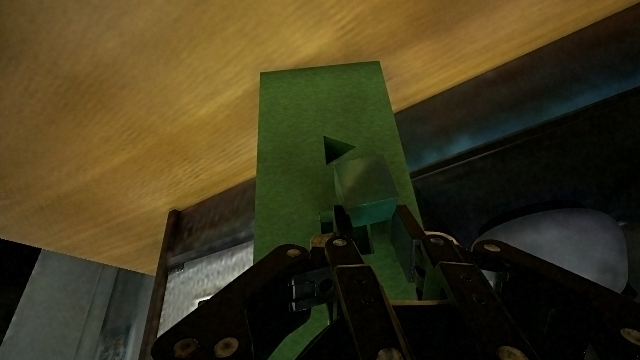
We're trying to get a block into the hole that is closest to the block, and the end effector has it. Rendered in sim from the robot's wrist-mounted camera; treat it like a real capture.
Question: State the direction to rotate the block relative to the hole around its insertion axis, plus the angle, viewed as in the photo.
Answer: clockwise, 8°
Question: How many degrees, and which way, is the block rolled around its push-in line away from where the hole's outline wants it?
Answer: 8° counterclockwise.
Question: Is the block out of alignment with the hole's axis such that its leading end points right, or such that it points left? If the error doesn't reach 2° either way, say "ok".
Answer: ok
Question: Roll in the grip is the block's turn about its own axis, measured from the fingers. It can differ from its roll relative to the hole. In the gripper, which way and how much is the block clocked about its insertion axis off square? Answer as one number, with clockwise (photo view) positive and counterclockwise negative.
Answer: -11°
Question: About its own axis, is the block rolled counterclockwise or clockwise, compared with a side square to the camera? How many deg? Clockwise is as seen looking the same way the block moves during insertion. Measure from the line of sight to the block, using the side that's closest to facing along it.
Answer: Counterclockwise, 23°
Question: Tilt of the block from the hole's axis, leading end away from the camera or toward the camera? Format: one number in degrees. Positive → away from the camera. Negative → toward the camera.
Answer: 1
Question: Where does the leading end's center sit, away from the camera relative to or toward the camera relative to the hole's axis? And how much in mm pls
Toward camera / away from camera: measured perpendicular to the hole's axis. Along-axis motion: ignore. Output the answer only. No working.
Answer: Away, 13 mm
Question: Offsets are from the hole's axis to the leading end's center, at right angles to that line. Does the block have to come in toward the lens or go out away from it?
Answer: in
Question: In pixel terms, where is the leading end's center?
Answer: (362, 203)
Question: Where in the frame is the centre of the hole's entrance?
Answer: (345, 231)
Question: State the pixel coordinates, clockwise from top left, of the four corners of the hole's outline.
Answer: (318, 211), (366, 207), (374, 253), (322, 258)
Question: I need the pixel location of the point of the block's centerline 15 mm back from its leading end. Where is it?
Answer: (364, 189)
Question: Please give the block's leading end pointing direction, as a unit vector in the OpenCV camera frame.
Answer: [0.05, 0.51, 0.86]
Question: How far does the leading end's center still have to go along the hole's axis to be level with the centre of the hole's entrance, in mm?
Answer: 11 mm
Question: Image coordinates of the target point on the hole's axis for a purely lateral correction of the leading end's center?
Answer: (345, 223)
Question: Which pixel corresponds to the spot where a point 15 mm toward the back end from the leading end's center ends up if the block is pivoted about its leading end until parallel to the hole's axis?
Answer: (363, 189)
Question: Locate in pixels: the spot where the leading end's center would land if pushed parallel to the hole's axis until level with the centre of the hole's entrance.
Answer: (361, 212)
